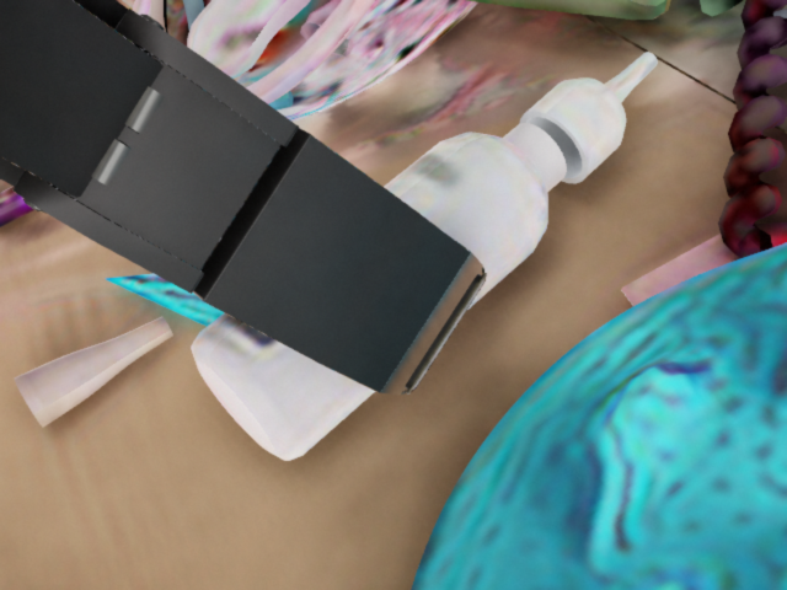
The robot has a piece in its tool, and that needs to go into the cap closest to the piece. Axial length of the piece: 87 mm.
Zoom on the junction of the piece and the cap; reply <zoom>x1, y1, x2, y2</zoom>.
<zoom>360, 90, 610, 340</zoom>
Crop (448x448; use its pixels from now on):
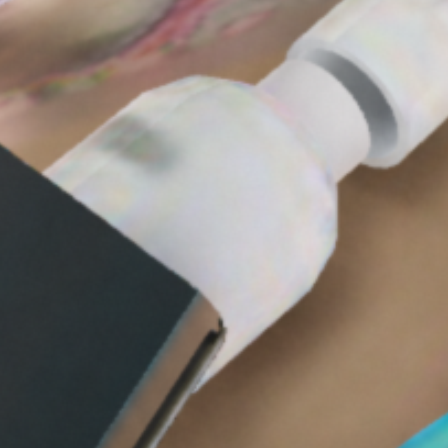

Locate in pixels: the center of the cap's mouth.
(345, 104)

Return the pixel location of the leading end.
(321, 112)

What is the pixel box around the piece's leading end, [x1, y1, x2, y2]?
[275, 59, 370, 164]

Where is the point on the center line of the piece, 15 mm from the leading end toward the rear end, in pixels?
(237, 182)

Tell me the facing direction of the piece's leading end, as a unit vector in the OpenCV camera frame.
[0.72, -0.61, 0.33]

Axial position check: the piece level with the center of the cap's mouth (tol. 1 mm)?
no

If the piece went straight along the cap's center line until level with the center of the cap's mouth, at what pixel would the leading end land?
(342, 94)

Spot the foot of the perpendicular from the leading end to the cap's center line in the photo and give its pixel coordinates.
(324, 122)

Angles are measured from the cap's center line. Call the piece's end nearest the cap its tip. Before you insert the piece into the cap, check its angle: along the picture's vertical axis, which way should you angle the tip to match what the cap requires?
Up

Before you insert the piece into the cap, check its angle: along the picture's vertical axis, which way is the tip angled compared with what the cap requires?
Down

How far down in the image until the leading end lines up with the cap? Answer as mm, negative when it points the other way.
1.2

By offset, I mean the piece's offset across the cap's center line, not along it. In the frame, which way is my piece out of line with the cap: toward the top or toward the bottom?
top

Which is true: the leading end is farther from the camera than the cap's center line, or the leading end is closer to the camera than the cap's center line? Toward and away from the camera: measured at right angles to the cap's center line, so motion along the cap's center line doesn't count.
closer

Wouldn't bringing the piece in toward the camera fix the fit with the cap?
No
